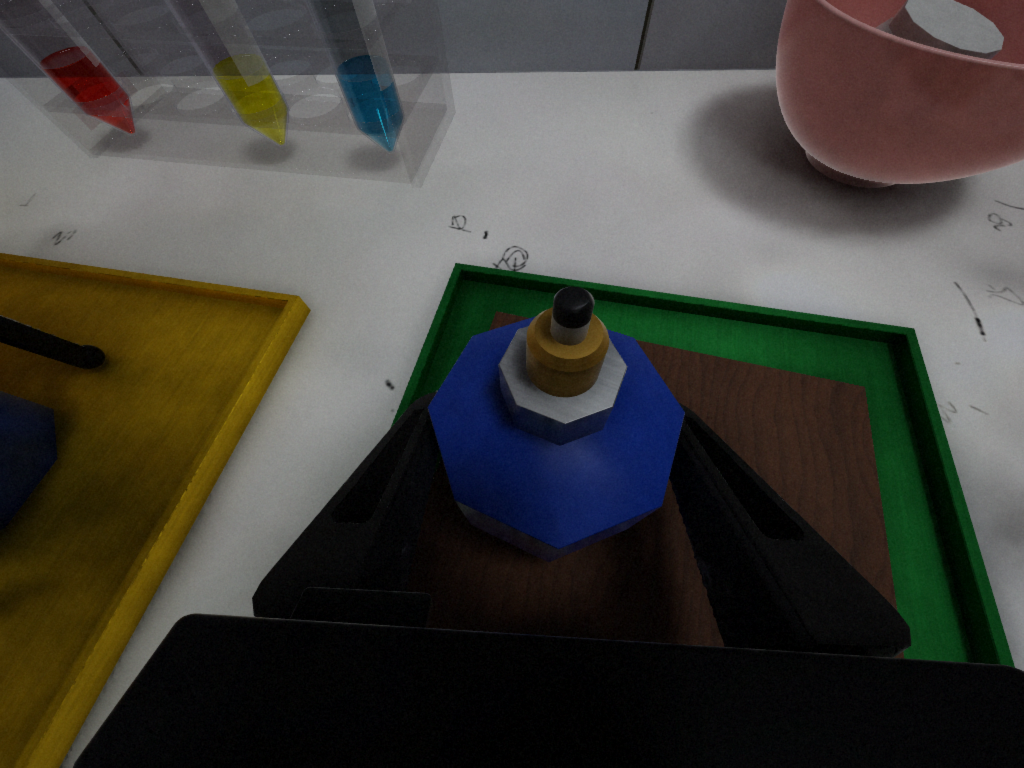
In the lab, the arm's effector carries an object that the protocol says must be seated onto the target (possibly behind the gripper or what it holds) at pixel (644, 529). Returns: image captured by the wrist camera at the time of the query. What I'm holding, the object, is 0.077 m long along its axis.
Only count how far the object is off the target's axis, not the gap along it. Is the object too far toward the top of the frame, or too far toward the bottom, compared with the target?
Too far toward the top
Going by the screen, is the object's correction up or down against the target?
The correction is down on the screen.
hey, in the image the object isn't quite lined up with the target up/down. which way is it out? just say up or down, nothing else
up
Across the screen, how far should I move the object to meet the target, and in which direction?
31.7 mm to the right
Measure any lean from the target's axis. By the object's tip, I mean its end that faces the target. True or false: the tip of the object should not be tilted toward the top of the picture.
False
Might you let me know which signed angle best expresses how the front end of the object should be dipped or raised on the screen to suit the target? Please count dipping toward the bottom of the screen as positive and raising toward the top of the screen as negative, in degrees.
-3°
